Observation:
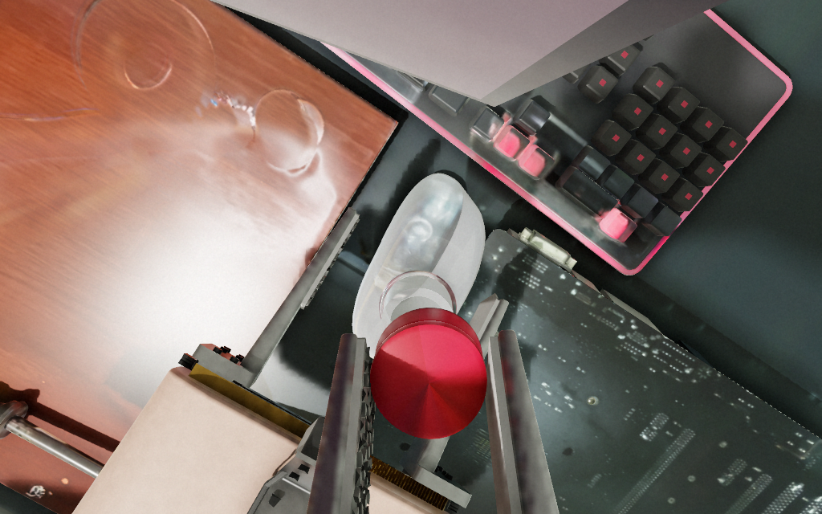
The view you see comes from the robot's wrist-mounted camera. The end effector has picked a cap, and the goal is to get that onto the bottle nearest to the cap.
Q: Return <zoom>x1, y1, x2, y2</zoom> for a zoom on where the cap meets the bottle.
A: <zoom>350, 250, 540, 440</zoom>
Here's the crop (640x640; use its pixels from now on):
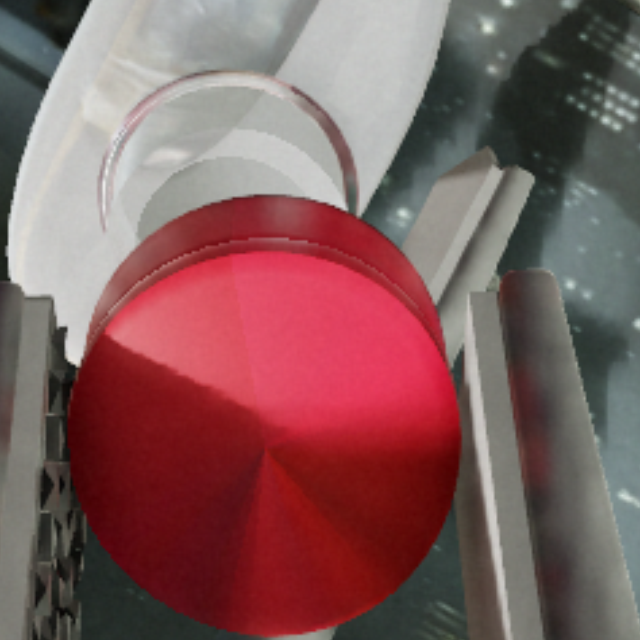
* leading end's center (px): (267, 373)
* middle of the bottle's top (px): (229, 247)
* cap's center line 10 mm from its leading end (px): (266, 413)
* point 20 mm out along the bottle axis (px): (229, 318)
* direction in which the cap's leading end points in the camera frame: [0.04, -0.13, 0.99]
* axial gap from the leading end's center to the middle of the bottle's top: 34.8 mm
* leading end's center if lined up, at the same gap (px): (230, 382)
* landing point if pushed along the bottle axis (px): (259, 240)
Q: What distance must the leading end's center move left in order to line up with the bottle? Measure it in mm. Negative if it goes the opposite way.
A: 3.1
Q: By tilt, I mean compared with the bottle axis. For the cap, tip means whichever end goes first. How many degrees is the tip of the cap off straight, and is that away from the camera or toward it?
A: 5°, away from the camera
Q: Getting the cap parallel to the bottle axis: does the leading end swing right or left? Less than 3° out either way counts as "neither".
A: neither
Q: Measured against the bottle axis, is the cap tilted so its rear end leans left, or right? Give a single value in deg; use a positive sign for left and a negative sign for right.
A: 1
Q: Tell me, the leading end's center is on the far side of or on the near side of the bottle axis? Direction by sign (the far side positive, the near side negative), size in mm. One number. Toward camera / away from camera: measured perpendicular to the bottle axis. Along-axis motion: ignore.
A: -0.6
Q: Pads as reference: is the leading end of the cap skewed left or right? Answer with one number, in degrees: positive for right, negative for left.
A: 1
